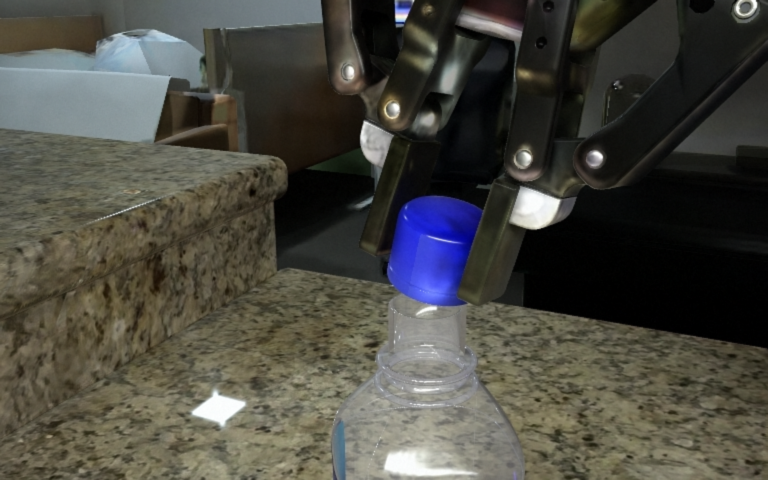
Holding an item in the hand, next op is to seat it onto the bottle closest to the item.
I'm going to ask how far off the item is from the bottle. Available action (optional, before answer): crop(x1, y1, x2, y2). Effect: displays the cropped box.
crop(320, 150, 530, 360)
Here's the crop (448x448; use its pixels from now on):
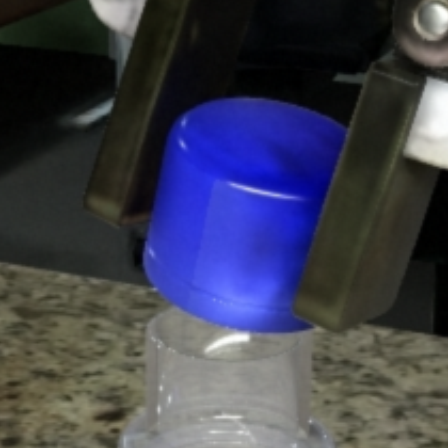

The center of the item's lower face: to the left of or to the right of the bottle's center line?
Right

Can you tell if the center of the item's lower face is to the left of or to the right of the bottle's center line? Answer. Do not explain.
Right

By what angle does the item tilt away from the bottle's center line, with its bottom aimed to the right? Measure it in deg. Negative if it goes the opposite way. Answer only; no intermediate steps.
-9

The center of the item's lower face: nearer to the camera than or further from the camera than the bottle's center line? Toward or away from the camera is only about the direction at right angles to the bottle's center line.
Nearer

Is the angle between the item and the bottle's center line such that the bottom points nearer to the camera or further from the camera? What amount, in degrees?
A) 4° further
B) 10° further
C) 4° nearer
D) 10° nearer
B
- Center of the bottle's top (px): (229, 330)
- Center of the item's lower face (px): (245, 275)
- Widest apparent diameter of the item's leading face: 207 px
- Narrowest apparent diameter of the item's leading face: 105 px
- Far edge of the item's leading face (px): (248, 225)
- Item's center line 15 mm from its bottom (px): (263, 188)
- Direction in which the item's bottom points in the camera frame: [-0.15, 0.87, 0.48]
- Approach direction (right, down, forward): [0.00, 0.95, 0.31]
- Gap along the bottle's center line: 9 mm
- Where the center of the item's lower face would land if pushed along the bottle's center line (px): (243, 334)
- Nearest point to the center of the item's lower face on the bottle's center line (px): (230, 272)
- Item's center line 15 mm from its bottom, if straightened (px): (247, 179)
